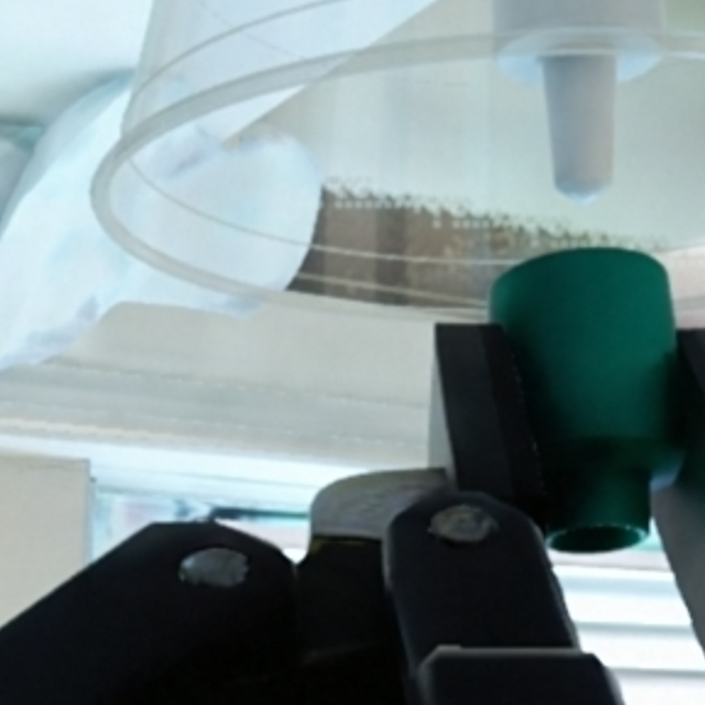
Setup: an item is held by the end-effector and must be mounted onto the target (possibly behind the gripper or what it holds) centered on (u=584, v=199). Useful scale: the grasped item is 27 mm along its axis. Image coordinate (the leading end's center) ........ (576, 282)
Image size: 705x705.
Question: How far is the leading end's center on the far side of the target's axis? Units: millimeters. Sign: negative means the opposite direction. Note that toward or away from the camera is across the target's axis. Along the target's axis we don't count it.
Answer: 1.2
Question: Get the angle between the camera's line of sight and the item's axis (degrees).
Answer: 63
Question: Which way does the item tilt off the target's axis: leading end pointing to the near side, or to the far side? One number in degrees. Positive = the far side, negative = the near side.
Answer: 12
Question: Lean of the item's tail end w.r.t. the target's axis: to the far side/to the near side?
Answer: Near side
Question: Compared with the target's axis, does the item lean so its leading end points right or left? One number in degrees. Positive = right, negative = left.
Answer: -2
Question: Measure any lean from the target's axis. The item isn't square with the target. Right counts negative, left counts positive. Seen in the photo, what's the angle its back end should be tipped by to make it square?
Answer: 2°
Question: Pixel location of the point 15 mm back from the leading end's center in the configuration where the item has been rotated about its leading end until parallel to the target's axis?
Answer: (581, 428)
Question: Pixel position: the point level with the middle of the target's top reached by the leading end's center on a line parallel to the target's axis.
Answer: (574, 203)
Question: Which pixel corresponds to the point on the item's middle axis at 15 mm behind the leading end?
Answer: (586, 419)
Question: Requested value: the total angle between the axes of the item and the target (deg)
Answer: 12
